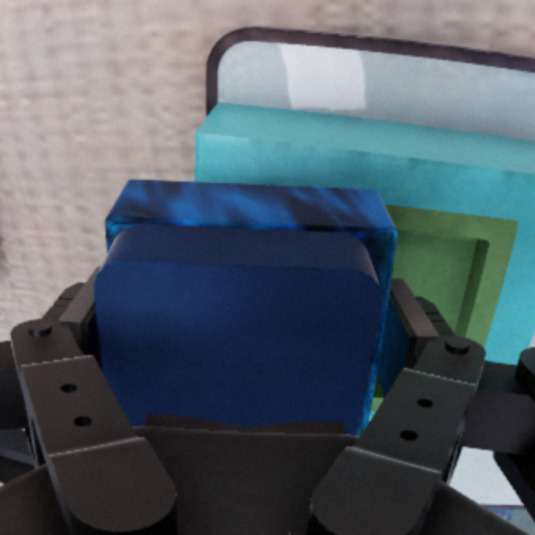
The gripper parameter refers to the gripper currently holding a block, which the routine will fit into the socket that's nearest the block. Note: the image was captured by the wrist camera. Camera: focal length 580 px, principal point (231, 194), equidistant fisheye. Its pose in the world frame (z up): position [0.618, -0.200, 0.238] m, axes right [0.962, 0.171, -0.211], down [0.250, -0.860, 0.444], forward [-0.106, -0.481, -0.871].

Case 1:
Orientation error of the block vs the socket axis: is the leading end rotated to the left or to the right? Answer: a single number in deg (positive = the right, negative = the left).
-9
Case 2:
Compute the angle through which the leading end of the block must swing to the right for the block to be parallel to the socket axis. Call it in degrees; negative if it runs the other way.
+9
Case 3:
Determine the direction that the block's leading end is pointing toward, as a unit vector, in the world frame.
[-0.15, -0.11, -0.98]
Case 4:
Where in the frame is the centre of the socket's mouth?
(362, 320)
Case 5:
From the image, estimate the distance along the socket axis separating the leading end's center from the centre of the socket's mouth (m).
0.0177 m
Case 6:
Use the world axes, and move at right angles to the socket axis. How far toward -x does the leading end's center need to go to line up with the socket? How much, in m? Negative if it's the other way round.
-0.0355
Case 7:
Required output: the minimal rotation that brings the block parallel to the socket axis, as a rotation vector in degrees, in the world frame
[7, -9, 0]
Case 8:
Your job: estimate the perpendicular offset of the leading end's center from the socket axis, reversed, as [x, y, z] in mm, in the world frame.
[35.5, -13.5, 0.0]
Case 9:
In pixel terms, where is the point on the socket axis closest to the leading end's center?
(360, 358)
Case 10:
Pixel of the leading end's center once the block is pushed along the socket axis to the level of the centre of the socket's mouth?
(262, 258)
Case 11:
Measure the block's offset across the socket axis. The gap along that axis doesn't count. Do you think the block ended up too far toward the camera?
Yes
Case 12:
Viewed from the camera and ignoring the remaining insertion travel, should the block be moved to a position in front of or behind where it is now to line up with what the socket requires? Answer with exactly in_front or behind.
behind
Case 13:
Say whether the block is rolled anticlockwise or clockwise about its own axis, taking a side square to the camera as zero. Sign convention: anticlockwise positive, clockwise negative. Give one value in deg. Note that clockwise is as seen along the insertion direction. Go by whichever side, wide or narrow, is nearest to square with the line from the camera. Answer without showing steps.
-2
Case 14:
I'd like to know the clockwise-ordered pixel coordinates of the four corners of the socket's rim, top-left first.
(257, 211), (498, 241), (443, 405), (246, 379)
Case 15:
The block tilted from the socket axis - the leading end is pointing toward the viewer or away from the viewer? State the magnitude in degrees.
away, 6°
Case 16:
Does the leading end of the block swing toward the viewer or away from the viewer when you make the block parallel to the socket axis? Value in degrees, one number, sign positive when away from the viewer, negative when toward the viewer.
-6
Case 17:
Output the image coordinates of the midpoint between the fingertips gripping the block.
(248, 308)
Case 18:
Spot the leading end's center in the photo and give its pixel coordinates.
(251, 292)
